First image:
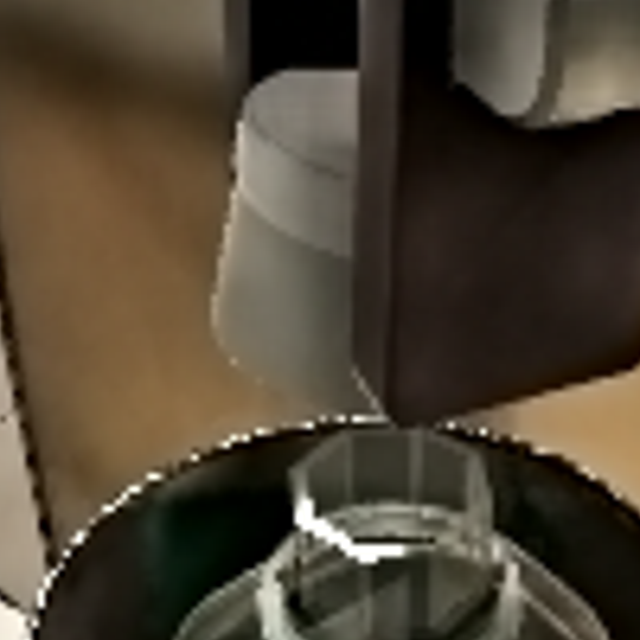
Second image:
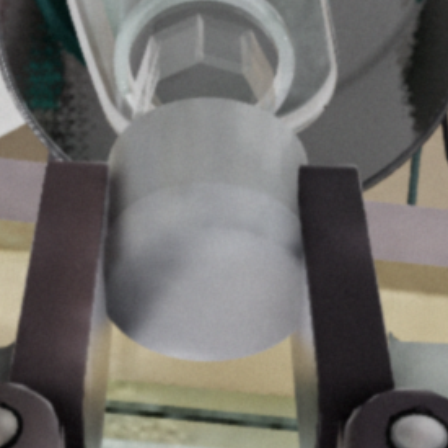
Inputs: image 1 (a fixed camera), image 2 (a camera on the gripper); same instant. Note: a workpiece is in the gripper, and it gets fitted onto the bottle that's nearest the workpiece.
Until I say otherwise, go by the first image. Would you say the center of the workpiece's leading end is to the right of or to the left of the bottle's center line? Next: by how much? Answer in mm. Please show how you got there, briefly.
Leading end at (354, 336), bottle at (390, 486)
Gap along the axis ≈ 16.7 mm
Pushed straight on, it lands at (358, 493)
Its miss has a component of 31.8 px to the left
Scale that way ≈ 11.59 px/mm
Offset = 31.8 / 11.59 = 2.7 mm
So: Left, 2.7 mm
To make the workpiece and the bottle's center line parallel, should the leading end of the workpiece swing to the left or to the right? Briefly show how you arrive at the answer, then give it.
Leading end at (354, 336)
10 mm back along its center line: (377, 227)
If it were straight, that would be at (351, 230)
The difference has a component of 26.1 px to the right
At about 13.13 px/mm, that's 26.1 / 13.13 = 2.0 mm
Its back end leans asin(2.0 / 10) = 12° that way, so its leading end points to the left
So: Right
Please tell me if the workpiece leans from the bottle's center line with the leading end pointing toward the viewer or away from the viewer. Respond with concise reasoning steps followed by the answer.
If it were straight, the workpiece would be seen about 54° from end-on
It's seen about 59° from end-on
Its back end leans 59 - 54 = 5° away from the viewer, so its leading end points toward the viewer
So: Toward
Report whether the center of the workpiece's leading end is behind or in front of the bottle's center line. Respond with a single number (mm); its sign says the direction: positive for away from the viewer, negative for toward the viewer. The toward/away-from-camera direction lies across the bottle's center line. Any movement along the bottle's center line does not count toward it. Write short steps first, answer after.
The first image: leading end at (354, 336), bottle at (390, 486)
The second image: leading end at (208, 170), bottle at (204, 116)
Let g be the gap along the axis, d the offset away from the first image's camera, and s the offset to the right in the first image
s ≈ -2.7 mm
In the first image it looks 12.0 mm out along the axis: 0.75 g + 0.66 d + 0.01 s = 12.0
In the second image it looks 0.4 mm across the axis (right is positive): 0.92 d - 0.4 s = 0.4
Solving: g = 16.7 mm, d = -0.7 mm
So: -0.7
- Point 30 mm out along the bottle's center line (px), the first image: (386, 187)
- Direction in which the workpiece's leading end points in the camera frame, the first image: [-0.14, 0.80, 0.58]
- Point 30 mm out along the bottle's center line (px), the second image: (204, 259)
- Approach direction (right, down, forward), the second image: [-0.02, -0.57, 0.82]
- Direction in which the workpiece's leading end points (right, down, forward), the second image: [-0.01, -0.73, 0.68]
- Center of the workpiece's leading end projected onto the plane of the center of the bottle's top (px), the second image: (207, 96)
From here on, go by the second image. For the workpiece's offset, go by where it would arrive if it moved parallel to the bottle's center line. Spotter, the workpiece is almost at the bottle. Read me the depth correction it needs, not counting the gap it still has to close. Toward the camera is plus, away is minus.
-2.8 mm
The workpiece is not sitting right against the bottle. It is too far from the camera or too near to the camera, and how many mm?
Too near to the camera, by 2.8 mm.
